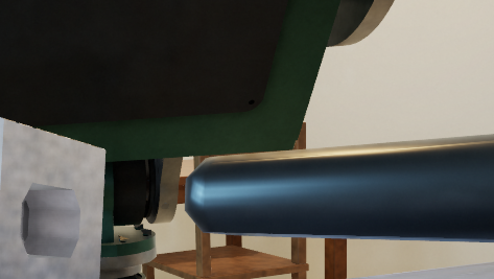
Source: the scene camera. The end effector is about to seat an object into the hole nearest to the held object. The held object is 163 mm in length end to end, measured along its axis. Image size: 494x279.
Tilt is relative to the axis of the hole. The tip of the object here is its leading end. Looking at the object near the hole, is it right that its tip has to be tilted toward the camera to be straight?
Yes
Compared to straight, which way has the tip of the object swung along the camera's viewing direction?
Away from the camera
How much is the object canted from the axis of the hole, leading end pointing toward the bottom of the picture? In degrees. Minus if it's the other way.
+1
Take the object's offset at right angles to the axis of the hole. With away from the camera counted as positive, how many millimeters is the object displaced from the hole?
3 mm
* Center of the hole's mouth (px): (52,222)
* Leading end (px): (203,198)
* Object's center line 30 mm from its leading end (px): (438,192)
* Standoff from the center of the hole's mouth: 24 mm
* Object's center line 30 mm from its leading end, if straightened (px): (453,201)
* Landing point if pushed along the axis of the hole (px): (63,197)
